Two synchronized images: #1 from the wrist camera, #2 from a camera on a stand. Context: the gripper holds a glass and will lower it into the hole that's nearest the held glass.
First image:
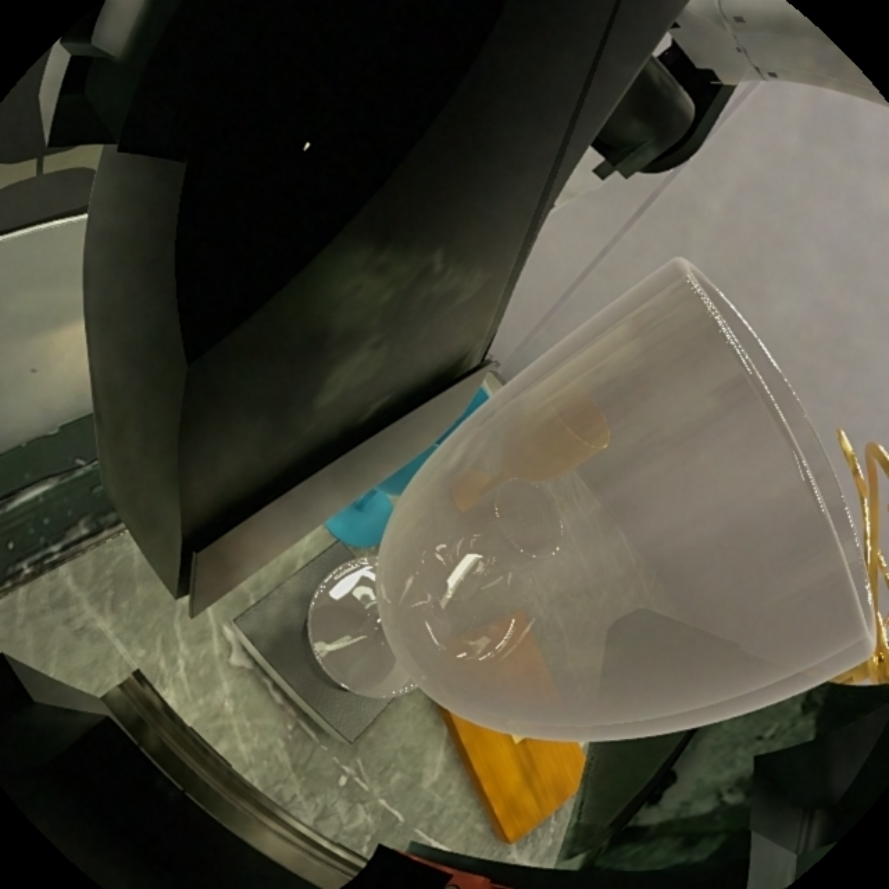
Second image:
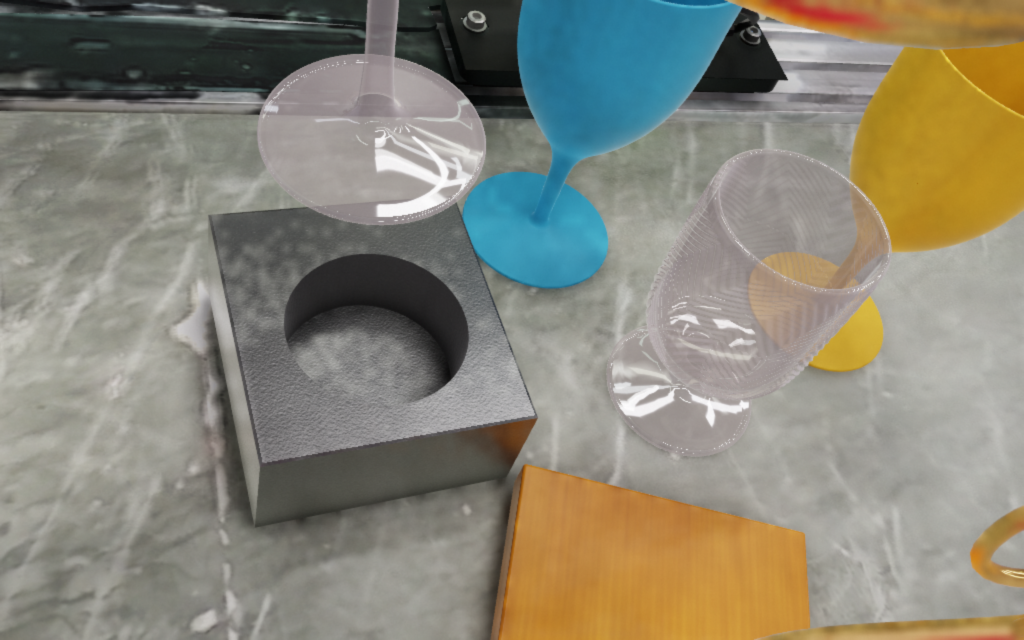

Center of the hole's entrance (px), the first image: (350, 643)
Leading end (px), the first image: (380, 626)
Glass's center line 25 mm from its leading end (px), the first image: (399, 621)
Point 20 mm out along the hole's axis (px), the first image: (360, 639)
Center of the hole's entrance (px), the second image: (378, 325)
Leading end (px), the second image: (373, 138)
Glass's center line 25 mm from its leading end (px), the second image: (378, 76)
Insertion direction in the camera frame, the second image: [-0.24, 0.57, 0.78]
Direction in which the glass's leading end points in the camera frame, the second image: [-0.17, 0.54, 0.82]
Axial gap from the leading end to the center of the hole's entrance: 91.6 mm
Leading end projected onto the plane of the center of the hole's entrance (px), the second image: (341, 314)
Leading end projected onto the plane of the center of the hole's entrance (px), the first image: (331, 646)

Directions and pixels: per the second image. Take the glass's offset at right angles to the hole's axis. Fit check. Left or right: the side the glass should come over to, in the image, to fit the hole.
Right

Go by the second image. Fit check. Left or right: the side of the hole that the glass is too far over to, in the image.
Left

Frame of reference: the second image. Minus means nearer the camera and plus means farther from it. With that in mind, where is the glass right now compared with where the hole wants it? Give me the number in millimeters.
+1.8 mm

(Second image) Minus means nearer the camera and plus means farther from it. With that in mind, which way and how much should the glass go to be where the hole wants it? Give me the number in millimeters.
-1.8 mm

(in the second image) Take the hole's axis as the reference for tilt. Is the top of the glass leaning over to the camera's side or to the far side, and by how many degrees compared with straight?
To the camera's side, 3 degrees.

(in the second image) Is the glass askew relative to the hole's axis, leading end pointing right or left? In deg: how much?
Right, 4°

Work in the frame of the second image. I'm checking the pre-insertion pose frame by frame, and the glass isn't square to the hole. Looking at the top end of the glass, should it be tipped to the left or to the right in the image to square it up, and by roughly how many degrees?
To the right, about 4°

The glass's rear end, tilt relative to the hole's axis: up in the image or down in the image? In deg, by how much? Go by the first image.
Down, 3°

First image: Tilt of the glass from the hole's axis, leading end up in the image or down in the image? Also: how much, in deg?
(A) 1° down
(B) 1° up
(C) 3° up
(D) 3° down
C
